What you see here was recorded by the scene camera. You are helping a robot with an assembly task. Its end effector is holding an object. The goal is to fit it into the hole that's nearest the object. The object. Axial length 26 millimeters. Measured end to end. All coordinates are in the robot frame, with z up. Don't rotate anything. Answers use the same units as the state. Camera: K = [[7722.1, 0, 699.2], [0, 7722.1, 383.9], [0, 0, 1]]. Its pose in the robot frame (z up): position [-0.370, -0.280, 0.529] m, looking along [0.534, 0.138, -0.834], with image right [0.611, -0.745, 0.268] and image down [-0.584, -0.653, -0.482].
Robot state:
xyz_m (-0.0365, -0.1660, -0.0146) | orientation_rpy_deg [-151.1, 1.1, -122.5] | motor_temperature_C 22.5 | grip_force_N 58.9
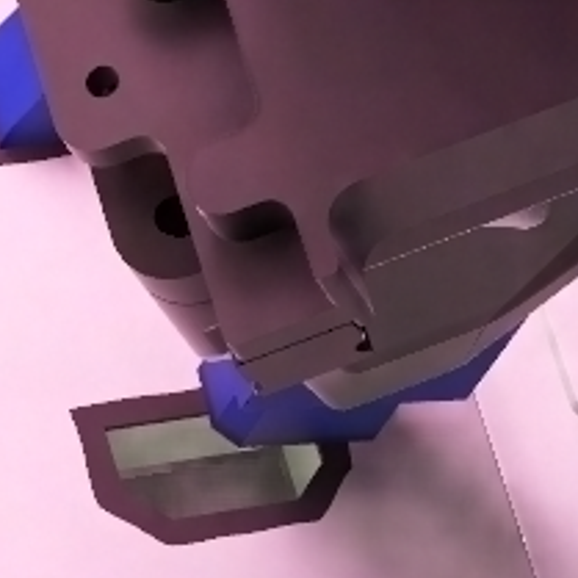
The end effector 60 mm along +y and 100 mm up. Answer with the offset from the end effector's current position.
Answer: (0.0000, 0.0600, 0.1000)
